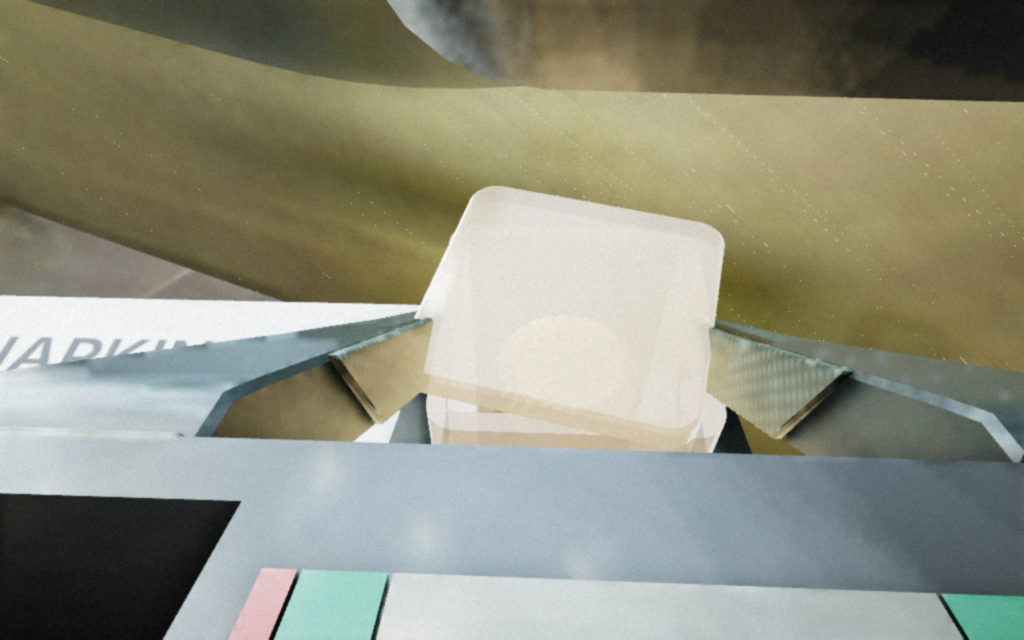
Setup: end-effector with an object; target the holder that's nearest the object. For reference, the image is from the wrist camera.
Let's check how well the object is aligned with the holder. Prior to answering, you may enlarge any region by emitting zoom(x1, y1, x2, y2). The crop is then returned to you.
zoom(250, 10, 850, 610)
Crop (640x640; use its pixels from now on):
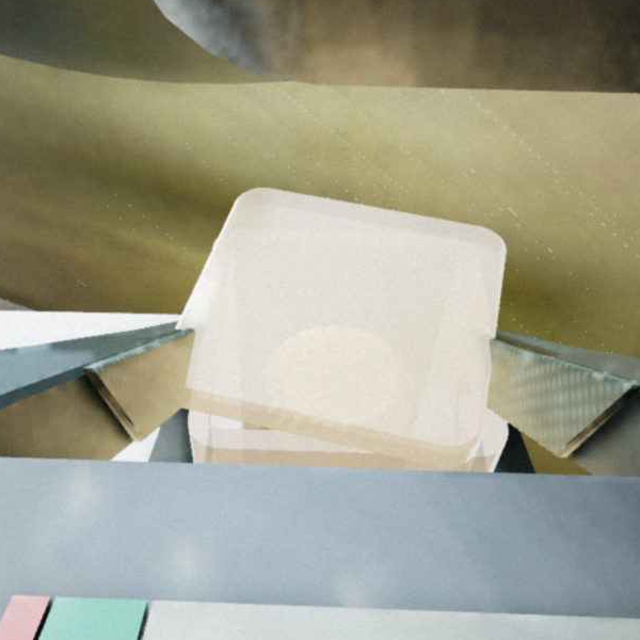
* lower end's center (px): (342, 318)
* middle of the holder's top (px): (346, 328)
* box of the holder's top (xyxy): [182, 226, 516, 459]
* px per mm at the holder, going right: 7.4
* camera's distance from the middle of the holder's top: 10.6 cm
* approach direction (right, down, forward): [-0.01, 0.65, 0.76]
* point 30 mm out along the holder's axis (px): (366, 146)
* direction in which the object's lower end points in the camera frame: [-0.01, 0.64, 0.77]
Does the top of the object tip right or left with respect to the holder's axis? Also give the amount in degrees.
0.0°
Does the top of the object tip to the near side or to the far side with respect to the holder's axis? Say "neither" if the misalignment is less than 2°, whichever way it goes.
neither
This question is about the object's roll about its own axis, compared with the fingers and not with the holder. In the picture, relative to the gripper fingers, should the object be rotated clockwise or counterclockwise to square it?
It should be rotated counterclockwise.
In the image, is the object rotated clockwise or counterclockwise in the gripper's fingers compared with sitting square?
clockwise
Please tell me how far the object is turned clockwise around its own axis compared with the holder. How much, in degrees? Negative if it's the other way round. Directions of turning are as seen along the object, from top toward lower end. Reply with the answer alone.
12.9
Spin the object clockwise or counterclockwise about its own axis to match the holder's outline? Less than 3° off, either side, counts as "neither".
counterclockwise
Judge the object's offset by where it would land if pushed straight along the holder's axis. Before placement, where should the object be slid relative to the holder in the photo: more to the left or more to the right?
It should be slid more to the right.
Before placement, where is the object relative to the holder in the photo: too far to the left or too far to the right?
It's too far to the left.
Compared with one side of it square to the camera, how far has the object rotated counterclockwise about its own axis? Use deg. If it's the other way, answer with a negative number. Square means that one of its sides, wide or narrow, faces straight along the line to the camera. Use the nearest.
-7.7
